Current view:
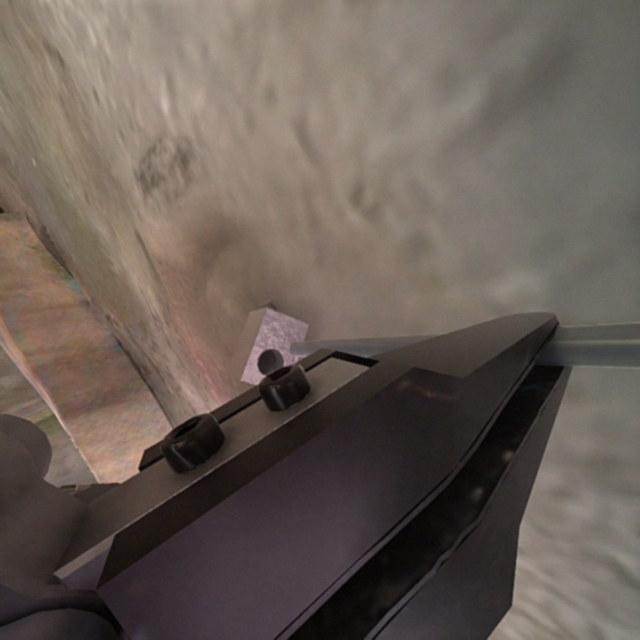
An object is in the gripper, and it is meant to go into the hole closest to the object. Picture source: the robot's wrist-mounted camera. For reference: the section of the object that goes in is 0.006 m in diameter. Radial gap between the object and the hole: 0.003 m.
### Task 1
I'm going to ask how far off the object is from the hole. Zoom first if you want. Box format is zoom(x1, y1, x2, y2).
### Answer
zoom(240, 280, 350, 390)
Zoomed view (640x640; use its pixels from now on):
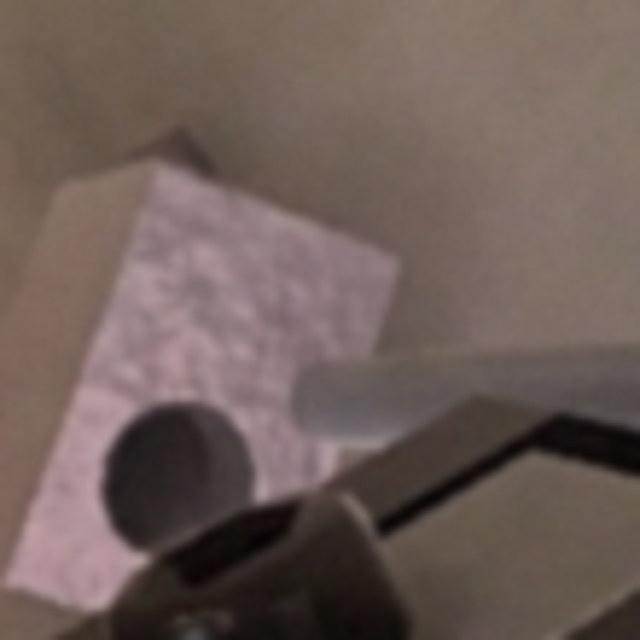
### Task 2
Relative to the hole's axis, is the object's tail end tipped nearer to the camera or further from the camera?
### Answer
Further
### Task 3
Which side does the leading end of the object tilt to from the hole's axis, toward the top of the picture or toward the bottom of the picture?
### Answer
Down
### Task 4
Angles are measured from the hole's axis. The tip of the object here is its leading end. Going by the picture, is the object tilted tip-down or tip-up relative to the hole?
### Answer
tip-down
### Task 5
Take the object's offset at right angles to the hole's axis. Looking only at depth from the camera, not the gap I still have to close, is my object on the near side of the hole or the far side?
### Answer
It's on the far side.
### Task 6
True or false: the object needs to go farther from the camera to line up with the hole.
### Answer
False
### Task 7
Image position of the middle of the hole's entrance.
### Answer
[179, 481]
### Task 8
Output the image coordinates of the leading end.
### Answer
[320, 401]
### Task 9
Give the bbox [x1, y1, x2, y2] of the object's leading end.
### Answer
[281, 358, 358, 445]
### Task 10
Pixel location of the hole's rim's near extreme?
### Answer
[101, 467]
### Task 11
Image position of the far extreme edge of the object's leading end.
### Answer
[358, 409]
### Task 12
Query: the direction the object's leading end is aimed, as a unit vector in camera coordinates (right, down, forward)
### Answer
[-0.54, 0.09, 0.84]
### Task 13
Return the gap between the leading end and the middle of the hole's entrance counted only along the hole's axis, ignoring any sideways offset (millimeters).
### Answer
15.1 mm
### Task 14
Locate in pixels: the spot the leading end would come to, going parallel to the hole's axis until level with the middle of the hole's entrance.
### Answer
[247, 393]
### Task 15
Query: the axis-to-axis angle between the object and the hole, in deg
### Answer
7 deg
